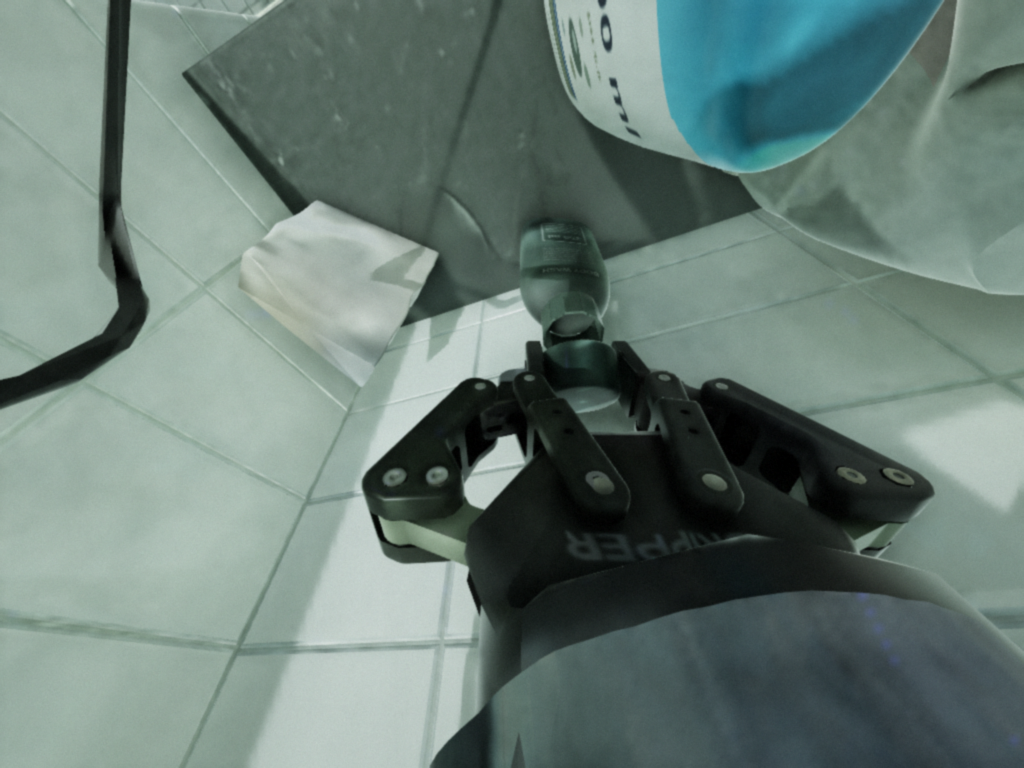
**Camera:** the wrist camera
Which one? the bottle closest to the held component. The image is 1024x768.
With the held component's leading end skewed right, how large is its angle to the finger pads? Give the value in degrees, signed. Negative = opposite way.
0
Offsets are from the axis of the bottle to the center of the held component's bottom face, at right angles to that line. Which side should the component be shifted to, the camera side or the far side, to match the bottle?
The far side, 1.8 mm.
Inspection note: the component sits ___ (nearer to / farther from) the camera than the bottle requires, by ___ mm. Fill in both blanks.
Nearer to, 1.8 mm
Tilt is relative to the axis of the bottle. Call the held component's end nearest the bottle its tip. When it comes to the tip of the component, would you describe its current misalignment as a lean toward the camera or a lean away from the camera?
Toward
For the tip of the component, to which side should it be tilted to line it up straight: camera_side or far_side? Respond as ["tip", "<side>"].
["tip", "far_side"]
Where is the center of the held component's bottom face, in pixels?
(576, 357)
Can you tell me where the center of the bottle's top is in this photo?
(573, 336)
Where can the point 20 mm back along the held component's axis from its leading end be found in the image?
(580, 394)
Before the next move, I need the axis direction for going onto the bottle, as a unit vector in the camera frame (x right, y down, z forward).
[0.01, -0.72, 0.70]
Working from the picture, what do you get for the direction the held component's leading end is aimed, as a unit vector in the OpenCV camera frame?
[0.00, -0.90, 0.43]
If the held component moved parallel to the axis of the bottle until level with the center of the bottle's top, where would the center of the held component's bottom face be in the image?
(571, 334)
